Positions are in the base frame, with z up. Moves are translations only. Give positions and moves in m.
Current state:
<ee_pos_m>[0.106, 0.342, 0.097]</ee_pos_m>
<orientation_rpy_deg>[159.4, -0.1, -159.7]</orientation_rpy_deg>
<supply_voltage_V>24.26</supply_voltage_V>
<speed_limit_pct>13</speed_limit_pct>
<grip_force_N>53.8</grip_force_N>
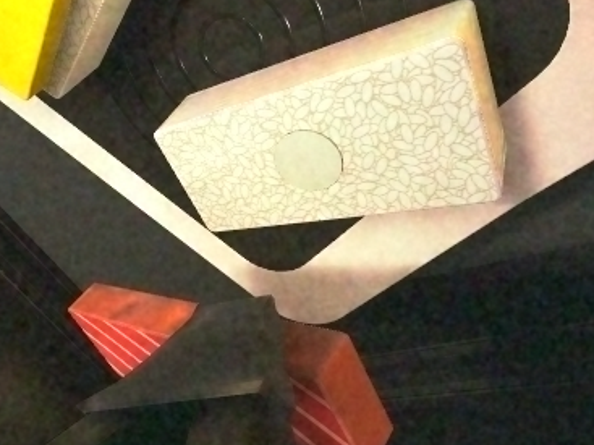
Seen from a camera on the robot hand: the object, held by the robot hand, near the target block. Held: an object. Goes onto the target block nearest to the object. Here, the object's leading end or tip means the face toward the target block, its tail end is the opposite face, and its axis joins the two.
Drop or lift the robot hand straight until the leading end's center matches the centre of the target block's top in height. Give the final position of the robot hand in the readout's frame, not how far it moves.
[0.106, 0.342, 0.061]

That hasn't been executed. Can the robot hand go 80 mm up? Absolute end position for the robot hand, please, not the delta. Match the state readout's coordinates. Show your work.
Now at [0.106, 0.342, 0.097]
Move by [0.000, 0.000, 0.080]
x: 0.106 + 0.000 = 0.106
y: 0.342 + 0.000 = 0.342
z: 0.097 + 0.080 = 0.177
Answer: [0.106, 0.342, 0.177]

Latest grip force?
53.8 N
